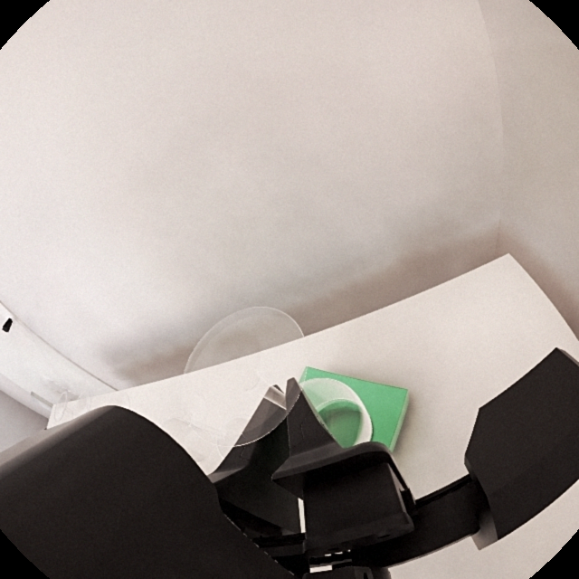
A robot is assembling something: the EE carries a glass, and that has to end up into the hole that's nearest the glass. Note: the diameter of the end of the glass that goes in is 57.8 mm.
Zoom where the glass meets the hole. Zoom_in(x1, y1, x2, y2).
zoom_in(230, 290, 450, 510)
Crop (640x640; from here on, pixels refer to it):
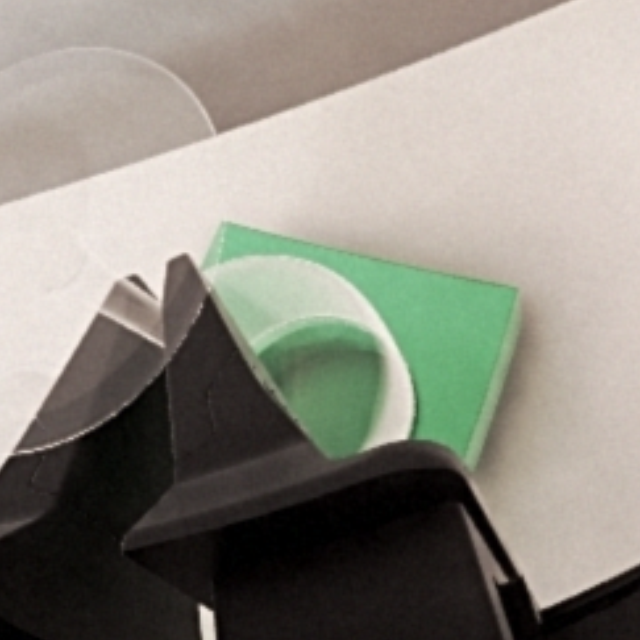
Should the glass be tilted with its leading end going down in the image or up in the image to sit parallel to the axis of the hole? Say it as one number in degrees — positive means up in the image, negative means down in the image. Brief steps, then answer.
Leading end at (314, 410)
50 mm back along its center line: (250, 375)
If it were straight, that would be at (253, 372)
The difference has a component of 2.7 px down in the image
At about 4.45 px/mm, that's 2.7 / 4.45 = 0.6 mm
Its tail end leans asin(0.6 / 50) = 1° that way, so its leading end points up in the image
=> -1
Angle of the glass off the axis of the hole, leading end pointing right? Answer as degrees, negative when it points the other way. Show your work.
Leading end at (314, 410)
50 mm back along its center line: (250, 375)
If it were straight, that would be at (253, 372)
The difference has a component of 2.9 px left
At about 4.56 px/mm, that's 2.9 / 4.56 = 0.6 mm
Its tail end leans asin(0.6 / 50) = 1° that way, so its leading end points right
=> 1
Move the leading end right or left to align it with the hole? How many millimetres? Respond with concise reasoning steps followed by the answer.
Leading end at (314, 410), hole at (320, 415)
Gap along the axis ≈ 23.7 mm
Pushed straight in, it lands at (335, 423)
Its miss has a component of 14.2 px right
Scale that way ≈ 3.32 px/mm
Offset = 14.2 / 3.32 = 4.3 mm
=> Left, 4.3 mm
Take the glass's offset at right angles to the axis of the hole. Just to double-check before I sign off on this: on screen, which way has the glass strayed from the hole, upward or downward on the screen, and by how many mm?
Downward, 3.1 mm
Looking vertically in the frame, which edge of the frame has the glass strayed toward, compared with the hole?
The bottom edge
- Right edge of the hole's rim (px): (418, 398)
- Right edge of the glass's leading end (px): (415, 393)
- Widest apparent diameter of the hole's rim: 196 px
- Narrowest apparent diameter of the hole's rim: 179 px
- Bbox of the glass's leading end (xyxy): [219, 316, 415, 508]
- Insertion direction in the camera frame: [0.41, 0.62, 0.66]
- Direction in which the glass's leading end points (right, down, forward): [0.43, 0.61, 0.67]
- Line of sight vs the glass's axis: 18 degrees
